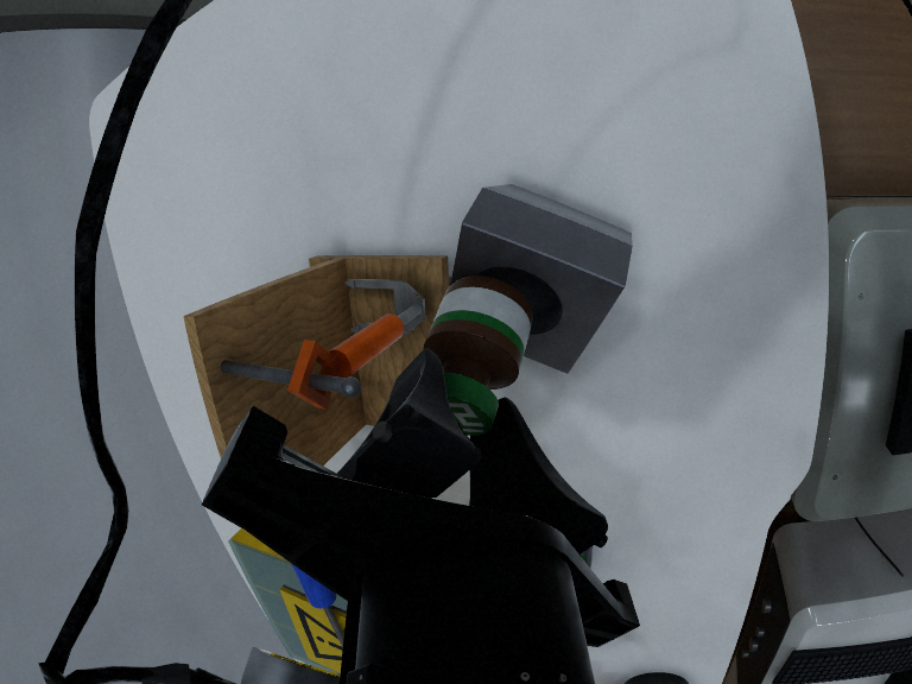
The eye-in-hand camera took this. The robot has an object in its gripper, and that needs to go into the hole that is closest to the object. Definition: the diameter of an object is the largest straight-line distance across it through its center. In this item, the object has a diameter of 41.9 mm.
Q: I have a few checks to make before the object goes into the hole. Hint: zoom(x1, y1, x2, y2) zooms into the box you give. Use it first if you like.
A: zoom(360, 200, 630, 470)
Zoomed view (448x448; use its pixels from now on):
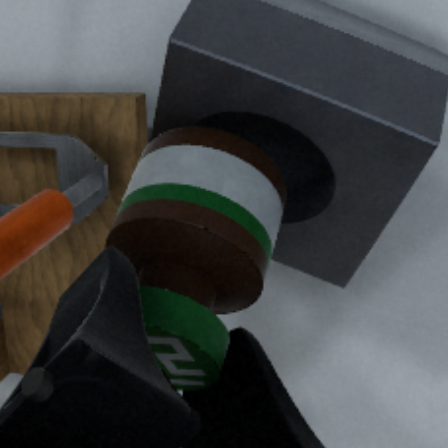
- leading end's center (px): (214, 177)
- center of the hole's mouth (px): (257, 171)
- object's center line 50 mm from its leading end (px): (162, 330)
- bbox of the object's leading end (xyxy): [143, 123, 286, 223]
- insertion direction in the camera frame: [0.36, -0.77, 0.53]
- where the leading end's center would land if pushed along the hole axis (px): (218, 166)
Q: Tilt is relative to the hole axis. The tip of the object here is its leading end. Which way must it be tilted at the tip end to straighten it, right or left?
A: right
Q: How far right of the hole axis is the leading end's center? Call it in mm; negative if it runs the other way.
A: -10.4
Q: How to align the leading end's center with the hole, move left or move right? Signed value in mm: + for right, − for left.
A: 10.4
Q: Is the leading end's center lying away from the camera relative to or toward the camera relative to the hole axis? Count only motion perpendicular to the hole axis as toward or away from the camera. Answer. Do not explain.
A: away
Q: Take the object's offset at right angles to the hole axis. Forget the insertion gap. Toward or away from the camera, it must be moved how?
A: Toward the camera
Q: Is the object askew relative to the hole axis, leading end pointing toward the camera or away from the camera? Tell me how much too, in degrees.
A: away, 1 degree
